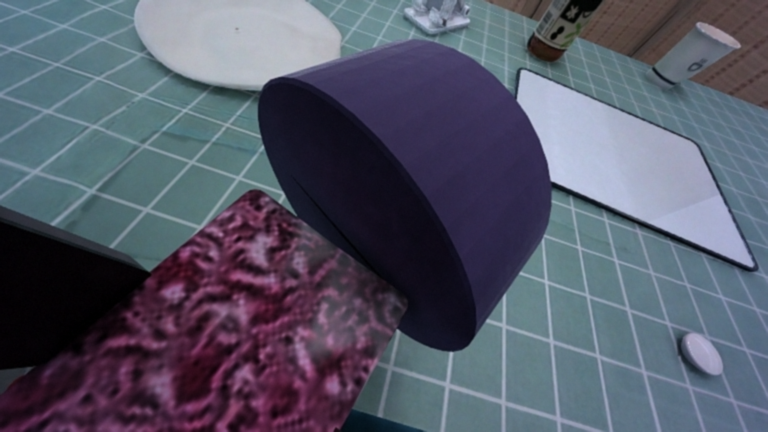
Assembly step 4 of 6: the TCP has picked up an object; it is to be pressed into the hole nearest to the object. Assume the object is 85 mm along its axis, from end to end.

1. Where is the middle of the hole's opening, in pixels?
(343, 236)

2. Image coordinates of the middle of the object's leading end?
(330, 241)

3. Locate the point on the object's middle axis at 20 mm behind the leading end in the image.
(278, 301)

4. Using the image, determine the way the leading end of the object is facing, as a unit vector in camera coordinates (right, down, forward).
[0.54, -0.70, 0.47]

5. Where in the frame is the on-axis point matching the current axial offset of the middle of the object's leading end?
(329, 247)

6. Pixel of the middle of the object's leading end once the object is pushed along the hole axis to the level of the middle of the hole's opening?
(346, 229)

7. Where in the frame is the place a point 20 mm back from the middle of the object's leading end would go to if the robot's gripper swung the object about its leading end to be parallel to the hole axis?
(265, 288)

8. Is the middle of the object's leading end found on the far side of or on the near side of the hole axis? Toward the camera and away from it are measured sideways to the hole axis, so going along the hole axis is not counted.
Near side

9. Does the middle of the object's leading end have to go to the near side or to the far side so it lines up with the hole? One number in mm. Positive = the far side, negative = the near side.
6.3

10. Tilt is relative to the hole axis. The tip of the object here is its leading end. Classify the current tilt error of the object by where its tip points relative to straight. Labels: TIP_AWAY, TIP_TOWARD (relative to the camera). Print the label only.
TIP_AWAY

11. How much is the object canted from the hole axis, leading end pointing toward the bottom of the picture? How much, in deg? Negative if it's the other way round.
-13

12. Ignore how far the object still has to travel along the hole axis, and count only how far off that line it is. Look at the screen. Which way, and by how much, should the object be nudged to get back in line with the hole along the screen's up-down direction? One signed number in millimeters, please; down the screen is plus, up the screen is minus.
+1.1 mm

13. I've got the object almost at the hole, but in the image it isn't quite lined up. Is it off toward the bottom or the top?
top

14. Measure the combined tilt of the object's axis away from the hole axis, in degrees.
13
